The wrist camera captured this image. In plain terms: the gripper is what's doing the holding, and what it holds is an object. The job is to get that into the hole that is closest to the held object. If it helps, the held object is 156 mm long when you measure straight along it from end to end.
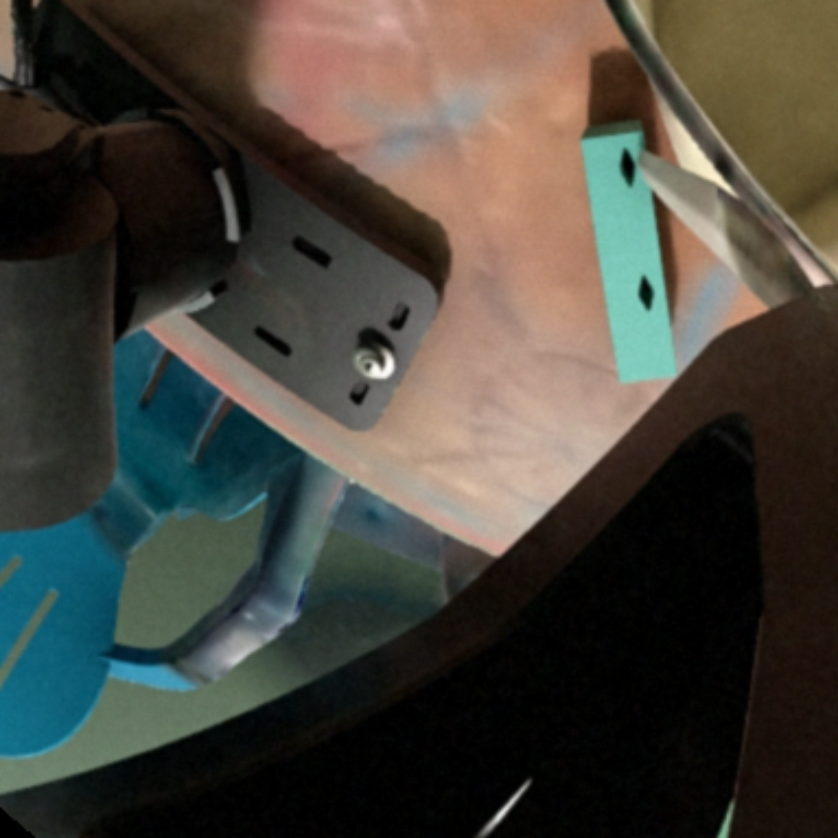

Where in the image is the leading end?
(640, 162)

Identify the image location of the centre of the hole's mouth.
(627, 167)

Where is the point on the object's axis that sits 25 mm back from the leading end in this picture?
(651, 172)

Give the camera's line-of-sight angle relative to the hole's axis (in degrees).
10°

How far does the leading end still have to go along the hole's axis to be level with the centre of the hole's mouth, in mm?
Hard to tell when looking along the axis: about 0 to 7 mm. A look from the side would settle it.

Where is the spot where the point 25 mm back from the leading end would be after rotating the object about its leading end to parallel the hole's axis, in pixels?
(642, 179)

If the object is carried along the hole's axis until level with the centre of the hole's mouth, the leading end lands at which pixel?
(640, 160)

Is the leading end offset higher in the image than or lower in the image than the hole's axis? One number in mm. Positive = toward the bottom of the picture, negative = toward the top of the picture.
-1.9

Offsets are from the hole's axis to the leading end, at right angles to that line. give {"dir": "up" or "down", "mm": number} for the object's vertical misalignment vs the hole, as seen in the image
{"dir": "up", "mm": 1.9}

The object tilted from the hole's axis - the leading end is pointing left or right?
Left

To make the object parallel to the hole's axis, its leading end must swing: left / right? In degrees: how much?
Right, 5°

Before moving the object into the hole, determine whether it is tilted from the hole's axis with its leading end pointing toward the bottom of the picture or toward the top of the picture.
Down

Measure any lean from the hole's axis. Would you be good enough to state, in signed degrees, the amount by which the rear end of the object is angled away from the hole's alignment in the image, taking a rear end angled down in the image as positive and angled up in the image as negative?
-4°

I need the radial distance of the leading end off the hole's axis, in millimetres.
4.0 mm
